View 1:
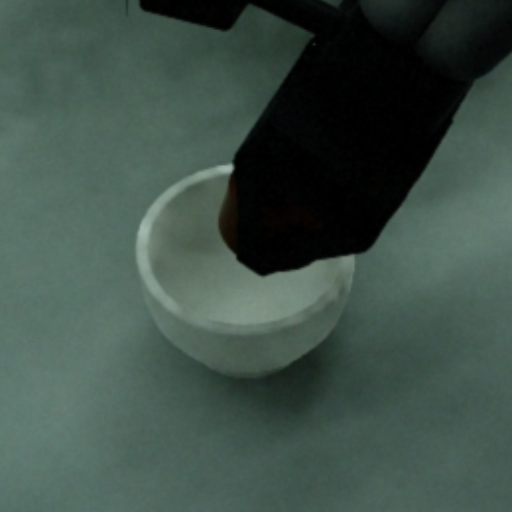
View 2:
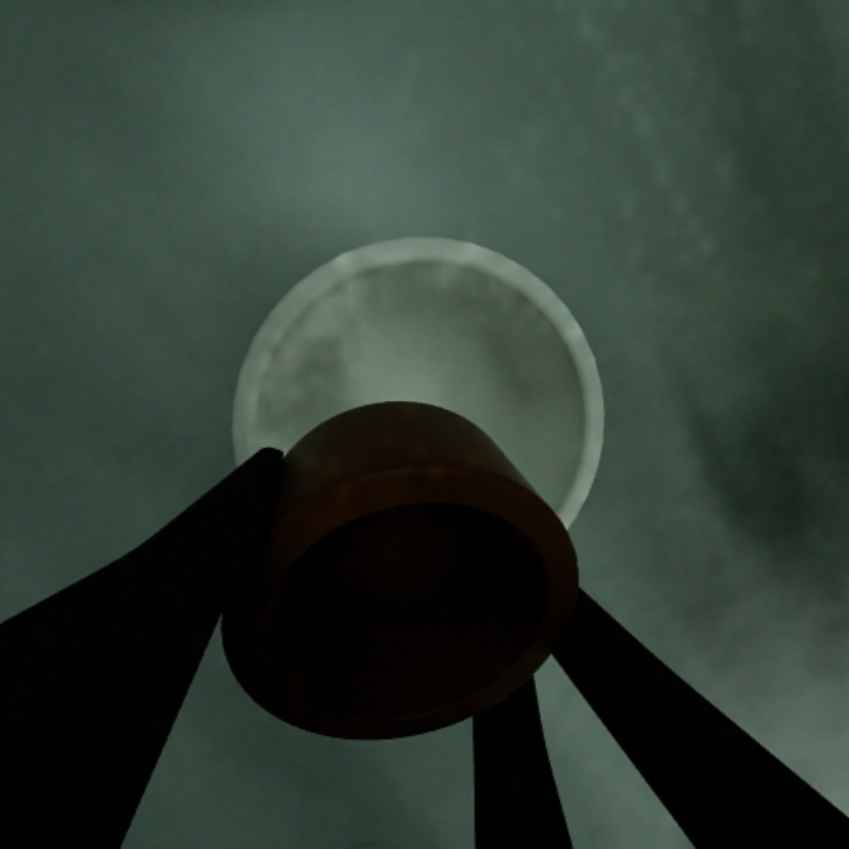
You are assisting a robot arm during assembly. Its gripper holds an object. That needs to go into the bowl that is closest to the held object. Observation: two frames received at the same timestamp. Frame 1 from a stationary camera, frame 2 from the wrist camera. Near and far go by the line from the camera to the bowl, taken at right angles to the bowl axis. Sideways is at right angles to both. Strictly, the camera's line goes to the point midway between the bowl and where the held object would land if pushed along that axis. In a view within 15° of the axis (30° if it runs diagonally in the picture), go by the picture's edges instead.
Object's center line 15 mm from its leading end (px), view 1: [279, 208]
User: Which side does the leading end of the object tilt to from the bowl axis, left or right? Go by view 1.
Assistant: Left
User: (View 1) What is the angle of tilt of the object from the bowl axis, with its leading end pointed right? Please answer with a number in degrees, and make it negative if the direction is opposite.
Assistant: -13
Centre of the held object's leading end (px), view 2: [394, 514]
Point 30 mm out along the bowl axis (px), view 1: [244, 202]
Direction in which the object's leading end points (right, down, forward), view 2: [-0.18, -0.36, 0.91]
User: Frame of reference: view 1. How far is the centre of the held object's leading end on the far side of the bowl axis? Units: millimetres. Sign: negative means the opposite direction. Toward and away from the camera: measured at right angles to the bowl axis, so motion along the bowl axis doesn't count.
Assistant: -10
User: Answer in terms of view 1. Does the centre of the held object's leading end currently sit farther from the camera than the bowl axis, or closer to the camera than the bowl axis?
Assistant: Closer
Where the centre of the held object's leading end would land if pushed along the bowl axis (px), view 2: [389, 480]
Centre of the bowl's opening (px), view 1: [245, 245]
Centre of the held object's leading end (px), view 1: [271, 231]
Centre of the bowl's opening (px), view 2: [430, 436]
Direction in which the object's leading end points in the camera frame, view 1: [-0.18, 0.68, 0.71]
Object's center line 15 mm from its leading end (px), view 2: [404, 568]
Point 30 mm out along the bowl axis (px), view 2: [456, 467]
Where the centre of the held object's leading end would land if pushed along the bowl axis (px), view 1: [272, 263]
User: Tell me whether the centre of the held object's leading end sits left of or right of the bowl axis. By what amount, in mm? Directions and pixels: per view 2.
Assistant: 14 mm left
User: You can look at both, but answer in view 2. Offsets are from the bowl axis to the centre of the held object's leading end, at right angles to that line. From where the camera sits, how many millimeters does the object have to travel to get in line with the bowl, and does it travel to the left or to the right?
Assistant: 14 mm, to the right
